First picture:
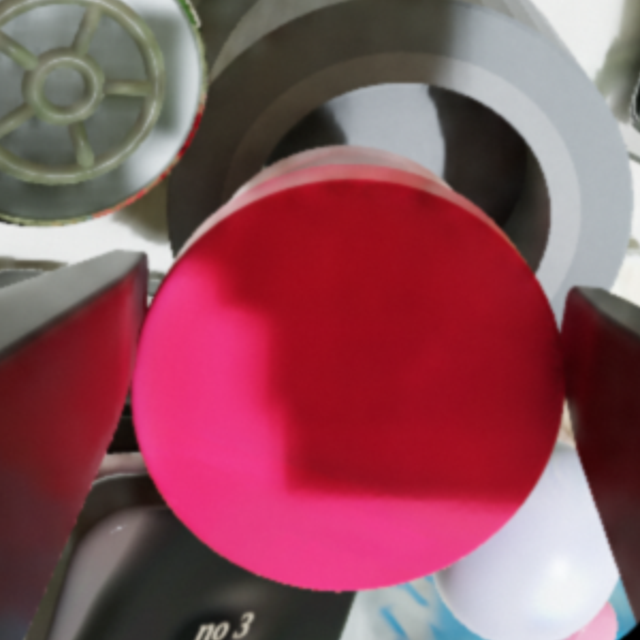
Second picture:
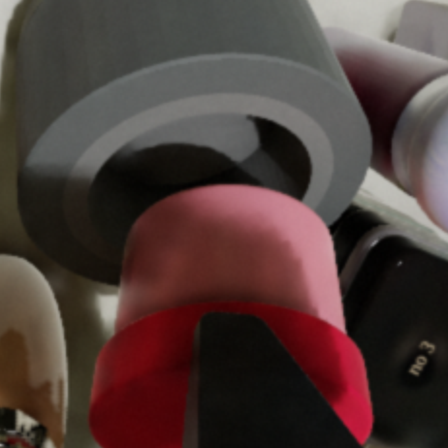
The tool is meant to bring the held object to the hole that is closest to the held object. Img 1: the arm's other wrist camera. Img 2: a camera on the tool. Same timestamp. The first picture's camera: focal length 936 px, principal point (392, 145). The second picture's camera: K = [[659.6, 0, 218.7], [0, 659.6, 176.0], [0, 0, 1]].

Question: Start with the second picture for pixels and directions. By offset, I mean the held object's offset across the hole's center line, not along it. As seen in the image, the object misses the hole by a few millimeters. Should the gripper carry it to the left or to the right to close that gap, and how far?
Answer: To the left, 2.7 mm
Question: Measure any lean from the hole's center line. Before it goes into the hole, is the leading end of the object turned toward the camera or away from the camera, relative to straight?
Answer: away
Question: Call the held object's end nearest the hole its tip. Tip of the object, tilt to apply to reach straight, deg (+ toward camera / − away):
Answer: 6°
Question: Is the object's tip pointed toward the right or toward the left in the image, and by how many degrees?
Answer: Toward the right, 11°
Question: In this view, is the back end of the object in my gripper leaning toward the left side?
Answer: Yes
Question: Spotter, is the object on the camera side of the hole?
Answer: No
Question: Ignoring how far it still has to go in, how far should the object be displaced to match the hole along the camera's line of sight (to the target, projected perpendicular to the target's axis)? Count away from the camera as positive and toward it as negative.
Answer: -11.4 mm
